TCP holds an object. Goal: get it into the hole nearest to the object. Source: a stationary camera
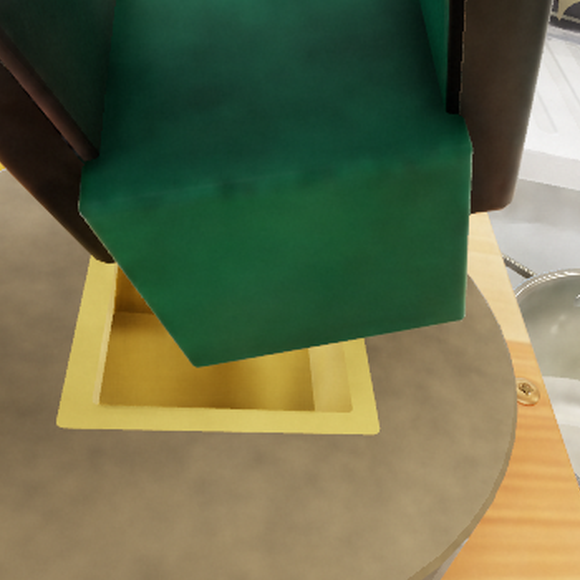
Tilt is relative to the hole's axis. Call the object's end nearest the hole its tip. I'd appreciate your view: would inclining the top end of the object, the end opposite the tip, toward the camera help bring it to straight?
No
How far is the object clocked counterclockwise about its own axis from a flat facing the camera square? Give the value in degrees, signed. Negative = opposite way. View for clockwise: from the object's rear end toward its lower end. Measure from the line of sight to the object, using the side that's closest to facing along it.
-7
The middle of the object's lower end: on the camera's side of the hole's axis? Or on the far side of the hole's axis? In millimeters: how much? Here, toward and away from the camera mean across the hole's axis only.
6.5 mm to the camera's side
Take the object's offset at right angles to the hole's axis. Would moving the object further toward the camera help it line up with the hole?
No
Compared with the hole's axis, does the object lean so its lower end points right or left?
Right
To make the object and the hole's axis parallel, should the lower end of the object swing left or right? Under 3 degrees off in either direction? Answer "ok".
Left
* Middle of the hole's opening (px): [230, 316]
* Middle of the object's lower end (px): [317, 233]
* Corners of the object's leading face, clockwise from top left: [190, 157], [418, 121], [466, 322], [193, 371]
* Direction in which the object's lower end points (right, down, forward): [0.02, 0.54, 0.84]
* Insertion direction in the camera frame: [-0.31, 0.75, 0.58]
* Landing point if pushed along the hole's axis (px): [278, 363]
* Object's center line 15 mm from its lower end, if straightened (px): [350, 125]
